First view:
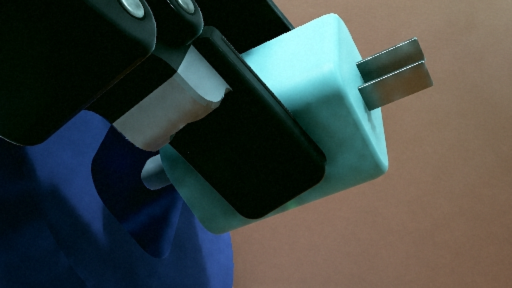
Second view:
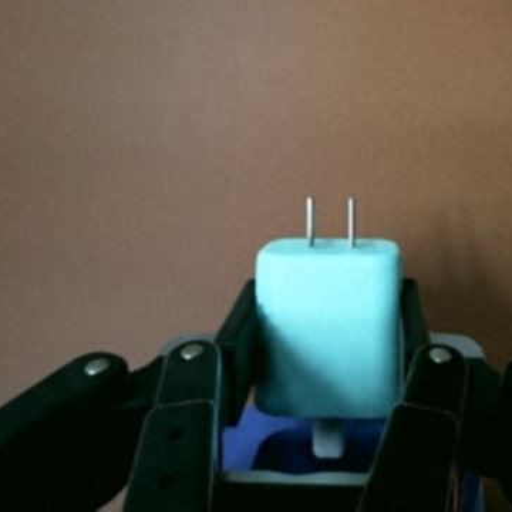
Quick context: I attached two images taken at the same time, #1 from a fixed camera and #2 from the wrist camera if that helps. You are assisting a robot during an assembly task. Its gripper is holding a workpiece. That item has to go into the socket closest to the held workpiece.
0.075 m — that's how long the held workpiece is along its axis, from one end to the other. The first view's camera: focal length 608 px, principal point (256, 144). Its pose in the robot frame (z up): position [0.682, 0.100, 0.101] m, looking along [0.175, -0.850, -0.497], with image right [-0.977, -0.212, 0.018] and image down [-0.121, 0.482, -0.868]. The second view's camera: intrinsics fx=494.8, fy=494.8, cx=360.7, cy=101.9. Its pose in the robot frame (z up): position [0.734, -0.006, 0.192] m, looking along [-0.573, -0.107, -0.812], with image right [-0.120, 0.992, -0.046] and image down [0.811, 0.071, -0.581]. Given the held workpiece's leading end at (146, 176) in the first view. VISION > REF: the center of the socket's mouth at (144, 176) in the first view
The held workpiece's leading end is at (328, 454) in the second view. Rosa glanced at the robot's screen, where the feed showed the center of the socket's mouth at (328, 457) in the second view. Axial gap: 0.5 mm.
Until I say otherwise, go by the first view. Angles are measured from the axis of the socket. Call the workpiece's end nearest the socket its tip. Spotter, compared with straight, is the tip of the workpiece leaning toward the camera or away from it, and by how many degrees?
Away from the camera, 3°

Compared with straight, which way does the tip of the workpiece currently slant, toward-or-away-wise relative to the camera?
Away from the camera
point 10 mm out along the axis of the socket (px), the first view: (176, 159)
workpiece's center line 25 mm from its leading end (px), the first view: (229, 141)
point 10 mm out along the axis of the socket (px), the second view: (326, 422)
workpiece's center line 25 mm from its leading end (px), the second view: (330, 365)
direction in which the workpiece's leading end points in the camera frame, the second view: [-0.01, 0.99, -0.11]
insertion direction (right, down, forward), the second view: [0.06, 1.00, -0.06]
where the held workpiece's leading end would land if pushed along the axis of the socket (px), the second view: (329, 456)
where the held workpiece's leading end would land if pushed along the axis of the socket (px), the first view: (145, 177)

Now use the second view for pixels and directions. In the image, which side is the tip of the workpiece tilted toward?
Left

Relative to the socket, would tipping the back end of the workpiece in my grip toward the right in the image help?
No
